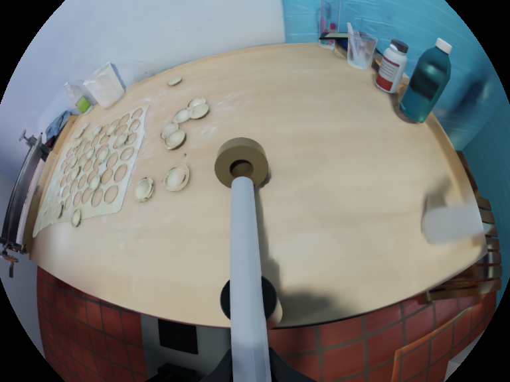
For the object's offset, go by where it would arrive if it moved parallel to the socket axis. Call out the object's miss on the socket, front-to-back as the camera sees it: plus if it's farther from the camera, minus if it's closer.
+4.4 mm
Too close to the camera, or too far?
Too far.
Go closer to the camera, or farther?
Closer.
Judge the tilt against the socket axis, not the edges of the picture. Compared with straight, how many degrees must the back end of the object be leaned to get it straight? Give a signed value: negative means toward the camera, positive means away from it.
-3°
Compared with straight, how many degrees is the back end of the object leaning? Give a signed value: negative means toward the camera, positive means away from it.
+3°
